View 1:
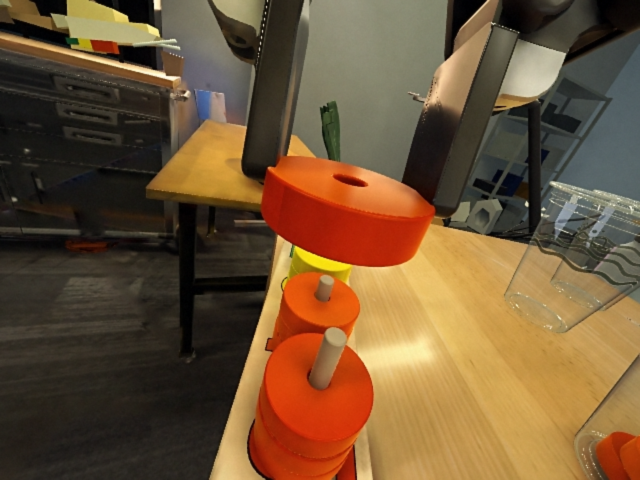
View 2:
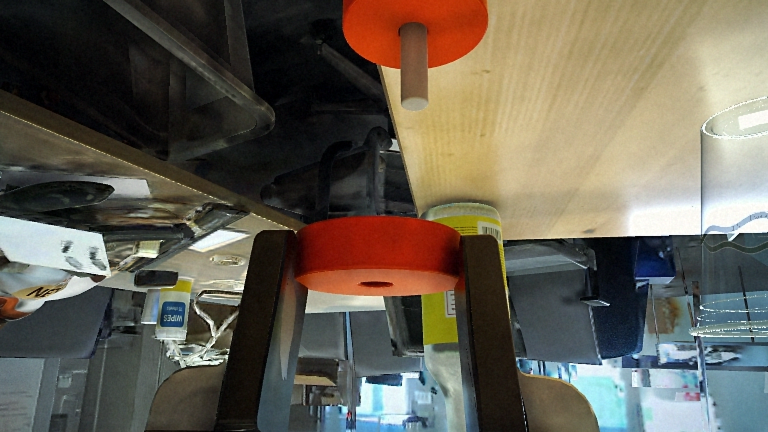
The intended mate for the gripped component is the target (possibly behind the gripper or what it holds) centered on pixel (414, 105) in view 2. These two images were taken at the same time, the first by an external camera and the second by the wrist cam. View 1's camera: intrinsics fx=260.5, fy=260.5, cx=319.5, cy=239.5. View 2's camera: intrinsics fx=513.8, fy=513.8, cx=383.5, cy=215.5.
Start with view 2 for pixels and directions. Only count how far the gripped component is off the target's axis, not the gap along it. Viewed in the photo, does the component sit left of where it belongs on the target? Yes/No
Yes
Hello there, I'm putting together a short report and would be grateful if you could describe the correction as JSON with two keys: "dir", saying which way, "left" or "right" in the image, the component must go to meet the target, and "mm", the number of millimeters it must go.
{"dir": "right", "mm": 9}
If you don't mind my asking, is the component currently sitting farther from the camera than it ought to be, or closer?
closer
